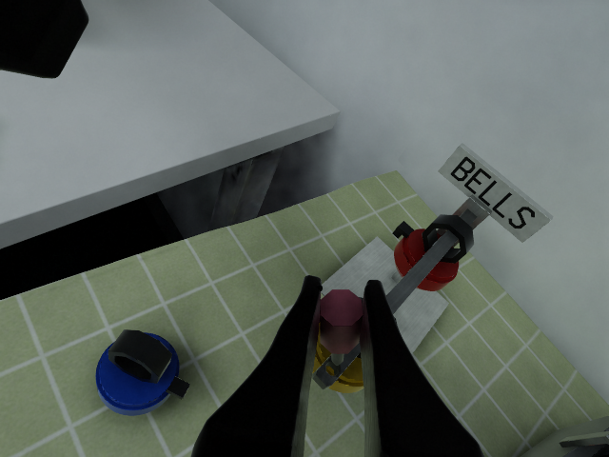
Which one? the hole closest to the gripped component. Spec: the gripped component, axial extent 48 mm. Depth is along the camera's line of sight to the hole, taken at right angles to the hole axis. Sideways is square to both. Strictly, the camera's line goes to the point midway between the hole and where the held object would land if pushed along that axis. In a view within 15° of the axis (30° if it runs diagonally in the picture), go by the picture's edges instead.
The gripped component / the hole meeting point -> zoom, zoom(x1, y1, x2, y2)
zoom(300, 320, 400, 420)
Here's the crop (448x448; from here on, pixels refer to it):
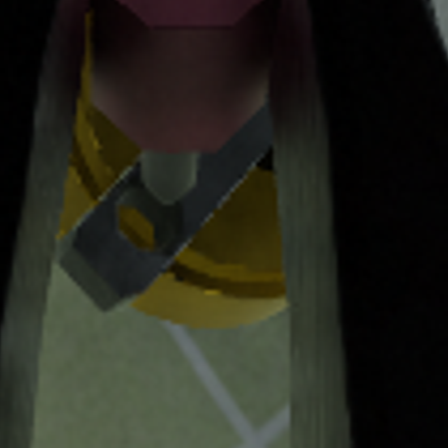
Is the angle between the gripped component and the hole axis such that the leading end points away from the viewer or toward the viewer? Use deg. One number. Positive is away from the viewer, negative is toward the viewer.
+14
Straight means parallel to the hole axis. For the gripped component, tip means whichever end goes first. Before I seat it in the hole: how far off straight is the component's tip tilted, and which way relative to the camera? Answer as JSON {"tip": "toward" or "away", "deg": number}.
{"tip": "away", "deg": 14}
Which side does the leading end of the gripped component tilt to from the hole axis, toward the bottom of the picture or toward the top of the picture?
Down
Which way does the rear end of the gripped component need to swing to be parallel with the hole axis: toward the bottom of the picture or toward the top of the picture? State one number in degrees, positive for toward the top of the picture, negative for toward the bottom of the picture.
-16
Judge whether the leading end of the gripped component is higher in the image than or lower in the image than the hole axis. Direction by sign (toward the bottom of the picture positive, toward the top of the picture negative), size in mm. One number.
0
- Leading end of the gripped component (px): (167, 194)
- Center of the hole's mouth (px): (149, 216)
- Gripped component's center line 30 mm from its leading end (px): (178, 50)
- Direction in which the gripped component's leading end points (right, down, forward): [0.03, 0.66, 0.75]
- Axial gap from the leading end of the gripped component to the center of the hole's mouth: 5 mm
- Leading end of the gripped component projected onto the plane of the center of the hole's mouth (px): (148, 210)
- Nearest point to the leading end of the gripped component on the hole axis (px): (167, 200)
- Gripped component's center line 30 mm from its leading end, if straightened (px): (303, 75)
